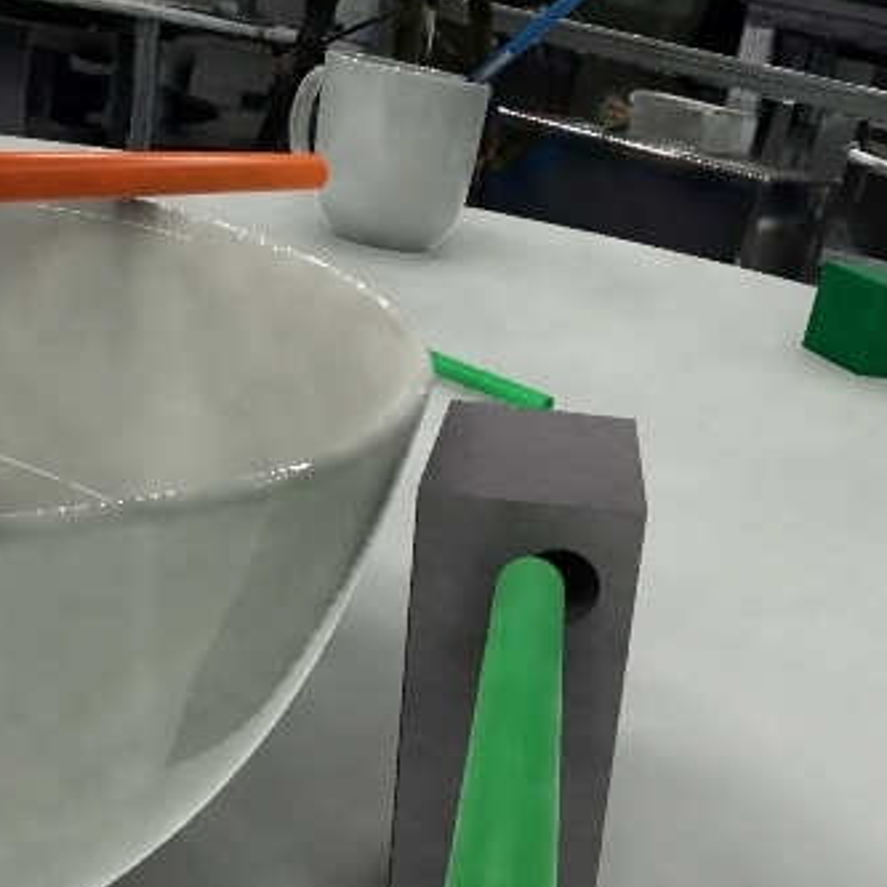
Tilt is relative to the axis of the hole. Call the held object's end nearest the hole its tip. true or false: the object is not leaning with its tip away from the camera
false
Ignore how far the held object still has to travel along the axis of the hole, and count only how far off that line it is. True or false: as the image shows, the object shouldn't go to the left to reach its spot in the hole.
True
